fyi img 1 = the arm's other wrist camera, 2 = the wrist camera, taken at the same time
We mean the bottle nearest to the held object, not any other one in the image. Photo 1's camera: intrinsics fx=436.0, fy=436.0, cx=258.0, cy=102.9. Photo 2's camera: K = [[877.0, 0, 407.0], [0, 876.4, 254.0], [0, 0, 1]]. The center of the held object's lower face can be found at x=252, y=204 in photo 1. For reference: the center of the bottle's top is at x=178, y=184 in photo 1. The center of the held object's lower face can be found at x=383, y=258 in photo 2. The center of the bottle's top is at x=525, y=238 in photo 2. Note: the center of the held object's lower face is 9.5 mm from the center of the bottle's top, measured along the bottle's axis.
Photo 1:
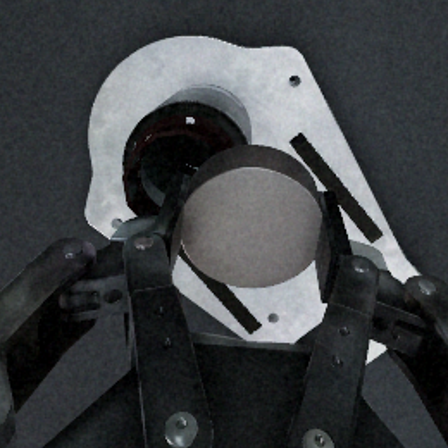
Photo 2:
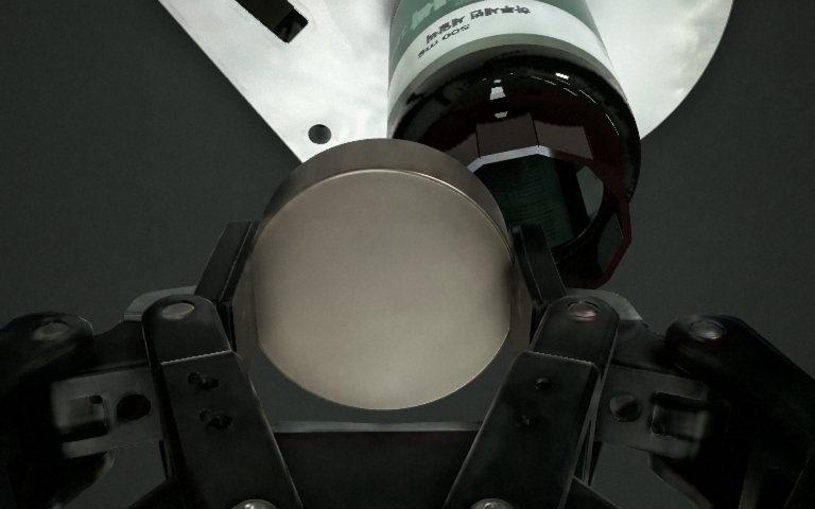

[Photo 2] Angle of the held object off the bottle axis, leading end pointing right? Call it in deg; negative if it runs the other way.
-1

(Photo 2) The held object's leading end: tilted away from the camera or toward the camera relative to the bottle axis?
Away

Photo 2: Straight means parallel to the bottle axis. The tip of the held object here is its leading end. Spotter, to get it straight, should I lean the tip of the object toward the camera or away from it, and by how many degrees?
Toward the camera, 13°

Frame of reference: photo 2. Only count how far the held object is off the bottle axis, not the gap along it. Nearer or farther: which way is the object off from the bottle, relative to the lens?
Nearer

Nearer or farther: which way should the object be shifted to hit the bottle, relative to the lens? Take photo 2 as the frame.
Farther
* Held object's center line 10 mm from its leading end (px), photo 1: x=252, y=218
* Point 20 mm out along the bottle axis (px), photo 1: x=170, y=201
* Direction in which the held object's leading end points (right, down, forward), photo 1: [0.00, -0.36, 0.93]
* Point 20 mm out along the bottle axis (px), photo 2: x=535, y=296
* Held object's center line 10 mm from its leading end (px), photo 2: x=382, y=279
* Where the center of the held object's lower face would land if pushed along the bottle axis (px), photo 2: x=383, y=232
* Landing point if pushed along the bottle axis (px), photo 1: x=252, y=195
